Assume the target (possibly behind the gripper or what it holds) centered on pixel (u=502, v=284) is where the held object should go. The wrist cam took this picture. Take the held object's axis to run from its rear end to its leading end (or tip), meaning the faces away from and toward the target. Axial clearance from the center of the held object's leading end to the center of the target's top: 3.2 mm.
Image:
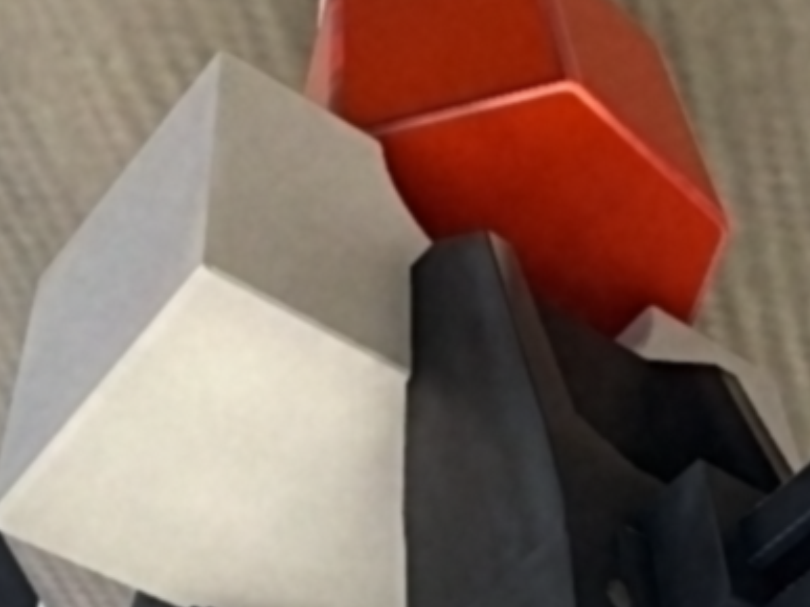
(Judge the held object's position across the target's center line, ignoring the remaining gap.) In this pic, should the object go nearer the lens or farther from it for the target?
Nearer

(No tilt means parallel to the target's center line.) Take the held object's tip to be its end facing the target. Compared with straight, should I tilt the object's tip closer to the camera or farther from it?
Farther from the camera.

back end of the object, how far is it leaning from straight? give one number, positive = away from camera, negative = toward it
+5°

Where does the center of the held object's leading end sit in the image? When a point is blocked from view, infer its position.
(423, 329)

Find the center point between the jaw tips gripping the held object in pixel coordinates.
(414, 423)

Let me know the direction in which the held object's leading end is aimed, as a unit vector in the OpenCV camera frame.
[-0.09, -0.55, 0.83]

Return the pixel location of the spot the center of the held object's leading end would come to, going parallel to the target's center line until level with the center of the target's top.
(421, 309)

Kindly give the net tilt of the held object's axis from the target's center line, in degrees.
5
